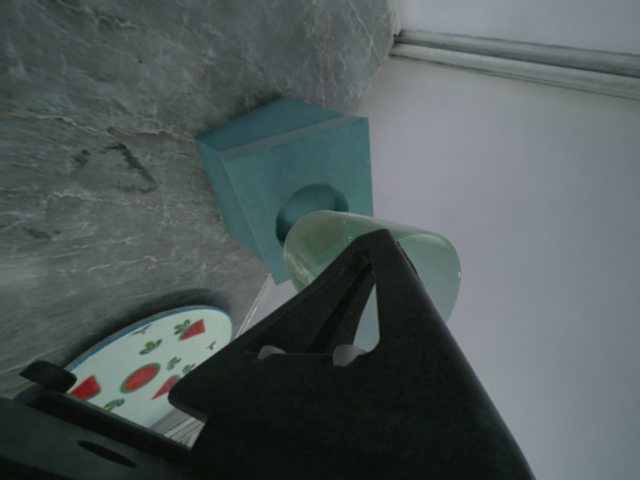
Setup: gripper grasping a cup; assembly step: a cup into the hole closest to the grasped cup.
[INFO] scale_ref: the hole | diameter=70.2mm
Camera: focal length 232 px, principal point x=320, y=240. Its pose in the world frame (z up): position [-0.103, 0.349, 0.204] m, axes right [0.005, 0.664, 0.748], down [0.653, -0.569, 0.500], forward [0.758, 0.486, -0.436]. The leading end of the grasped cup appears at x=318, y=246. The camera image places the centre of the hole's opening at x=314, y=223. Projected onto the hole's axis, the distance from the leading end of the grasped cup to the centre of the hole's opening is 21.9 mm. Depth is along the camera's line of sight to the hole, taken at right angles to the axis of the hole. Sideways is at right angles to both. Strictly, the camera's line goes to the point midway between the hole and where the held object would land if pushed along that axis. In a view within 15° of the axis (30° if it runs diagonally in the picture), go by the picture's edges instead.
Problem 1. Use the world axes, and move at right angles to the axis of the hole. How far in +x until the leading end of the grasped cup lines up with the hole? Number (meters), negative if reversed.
-0.0079
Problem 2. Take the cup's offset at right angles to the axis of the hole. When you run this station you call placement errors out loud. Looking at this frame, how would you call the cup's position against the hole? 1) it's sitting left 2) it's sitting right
1
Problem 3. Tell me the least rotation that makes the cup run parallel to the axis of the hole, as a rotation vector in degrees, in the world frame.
[1, 8, 3]
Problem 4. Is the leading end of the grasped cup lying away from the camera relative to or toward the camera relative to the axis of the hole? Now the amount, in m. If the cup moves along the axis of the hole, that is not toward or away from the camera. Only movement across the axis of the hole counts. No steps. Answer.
0.0036 m away
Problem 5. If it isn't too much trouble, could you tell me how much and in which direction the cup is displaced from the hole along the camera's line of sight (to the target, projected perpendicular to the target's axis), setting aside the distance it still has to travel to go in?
3.6 mm away from the camera
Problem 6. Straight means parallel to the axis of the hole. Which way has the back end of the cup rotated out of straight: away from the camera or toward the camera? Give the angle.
Toward the camera, 7°
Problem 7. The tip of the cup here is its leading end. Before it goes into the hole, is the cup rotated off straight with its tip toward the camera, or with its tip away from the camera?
It's rotated with its tip away from the camera.
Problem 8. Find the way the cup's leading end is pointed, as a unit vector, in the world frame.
[0.42, 0.32, -0.85]
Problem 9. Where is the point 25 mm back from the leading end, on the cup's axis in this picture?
x=333, y=258
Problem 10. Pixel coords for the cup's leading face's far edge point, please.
x=339, y=266
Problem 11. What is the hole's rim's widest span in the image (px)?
81
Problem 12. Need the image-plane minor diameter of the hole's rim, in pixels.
66
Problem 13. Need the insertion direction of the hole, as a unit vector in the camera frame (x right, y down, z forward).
[-0.43, -0.46, 0.77]
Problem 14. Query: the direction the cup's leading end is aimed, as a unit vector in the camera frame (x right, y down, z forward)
[-0.42, -0.33, 0.84]
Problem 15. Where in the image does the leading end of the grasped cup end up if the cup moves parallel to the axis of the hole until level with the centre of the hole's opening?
x=308, y=234
